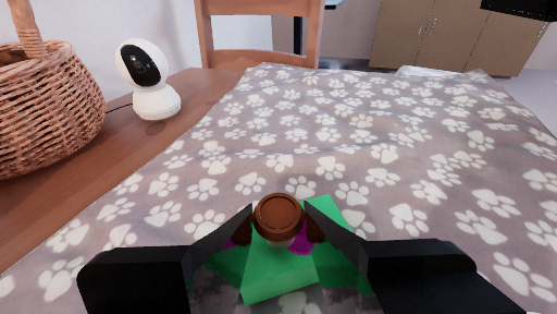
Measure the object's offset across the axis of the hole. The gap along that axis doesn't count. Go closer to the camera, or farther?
Farther.

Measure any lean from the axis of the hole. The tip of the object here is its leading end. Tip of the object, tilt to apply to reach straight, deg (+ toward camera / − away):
8°

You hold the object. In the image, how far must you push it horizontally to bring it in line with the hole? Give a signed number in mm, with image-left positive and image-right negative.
-15 mm

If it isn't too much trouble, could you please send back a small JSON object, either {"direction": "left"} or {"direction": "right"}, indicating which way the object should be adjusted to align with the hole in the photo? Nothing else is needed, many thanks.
{"direction": "right"}
